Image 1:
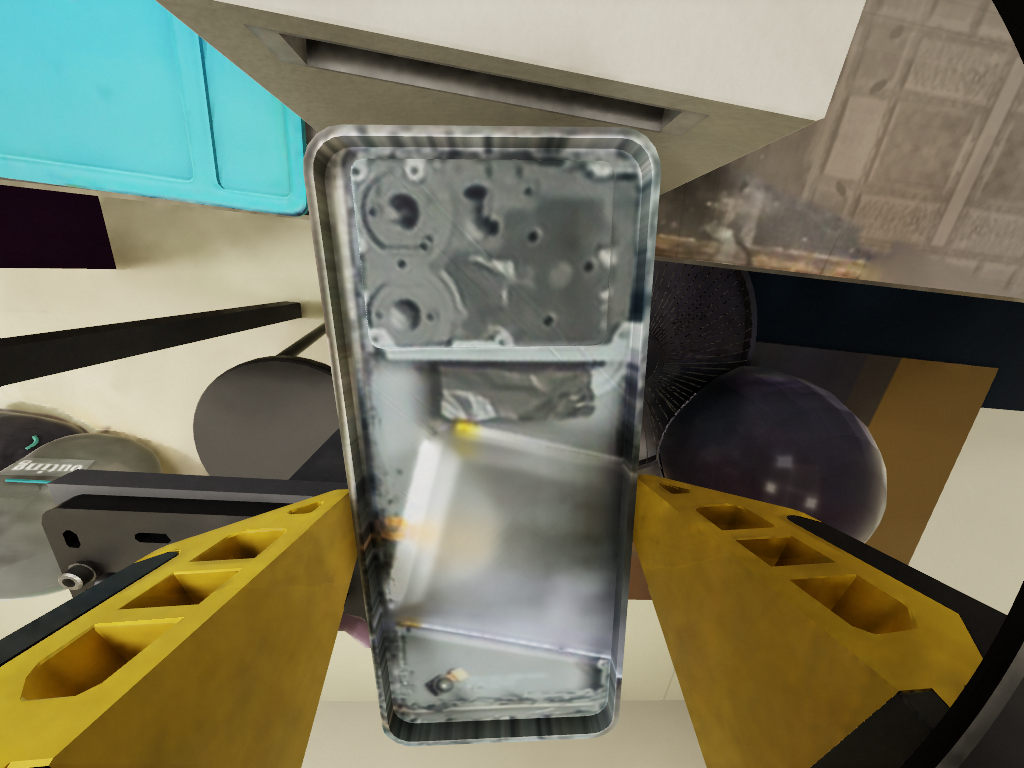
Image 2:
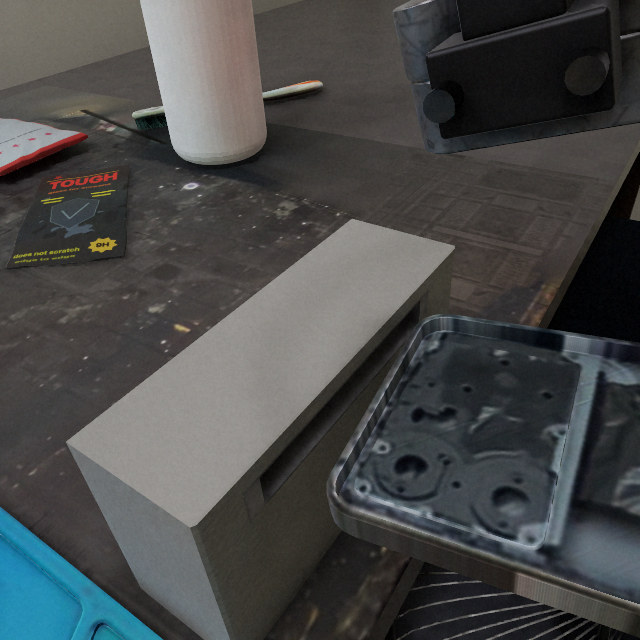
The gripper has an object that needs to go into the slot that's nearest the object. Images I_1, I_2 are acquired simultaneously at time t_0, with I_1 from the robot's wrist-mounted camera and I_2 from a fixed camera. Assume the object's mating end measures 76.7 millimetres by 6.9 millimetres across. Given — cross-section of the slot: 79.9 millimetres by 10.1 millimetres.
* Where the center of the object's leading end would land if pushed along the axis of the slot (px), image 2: (353, 387)
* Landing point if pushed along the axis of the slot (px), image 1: (490, 87)
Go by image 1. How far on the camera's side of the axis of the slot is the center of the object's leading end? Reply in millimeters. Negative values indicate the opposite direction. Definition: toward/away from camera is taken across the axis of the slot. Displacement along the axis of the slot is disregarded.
0.2
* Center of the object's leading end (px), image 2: (379, 399)
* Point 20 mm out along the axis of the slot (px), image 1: (481, 193)
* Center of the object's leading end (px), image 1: (486, 133)
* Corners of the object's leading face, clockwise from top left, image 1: (318, 123), (645, 127), (632, 143), (334, 139)
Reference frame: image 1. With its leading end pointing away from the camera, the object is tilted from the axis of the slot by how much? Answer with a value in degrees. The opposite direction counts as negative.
6
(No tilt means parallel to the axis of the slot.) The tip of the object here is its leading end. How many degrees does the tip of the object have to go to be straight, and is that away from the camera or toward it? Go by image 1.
6°, toward the camera
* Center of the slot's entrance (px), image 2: (353, 387)
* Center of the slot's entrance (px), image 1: (491, 88)
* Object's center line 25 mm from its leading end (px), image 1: (489, 255)
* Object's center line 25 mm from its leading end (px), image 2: (471, 420)
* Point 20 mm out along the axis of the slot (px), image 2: (418, 415)
